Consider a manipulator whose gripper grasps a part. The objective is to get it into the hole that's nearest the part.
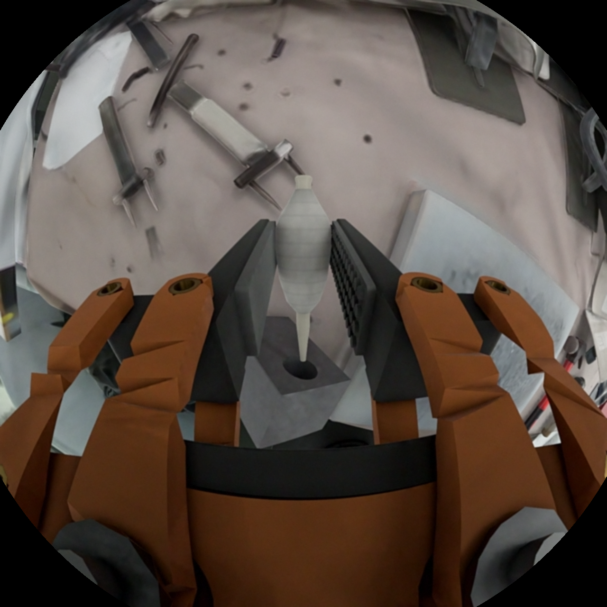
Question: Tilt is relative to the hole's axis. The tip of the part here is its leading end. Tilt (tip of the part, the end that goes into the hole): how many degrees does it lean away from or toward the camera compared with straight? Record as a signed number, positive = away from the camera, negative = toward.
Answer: 5°
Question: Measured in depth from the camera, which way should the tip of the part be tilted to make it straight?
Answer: Toward the camera
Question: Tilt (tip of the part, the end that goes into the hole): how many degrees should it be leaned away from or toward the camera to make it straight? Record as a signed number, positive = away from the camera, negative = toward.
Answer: -5°
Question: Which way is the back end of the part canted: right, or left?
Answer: It's canted left.
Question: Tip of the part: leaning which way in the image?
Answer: Right
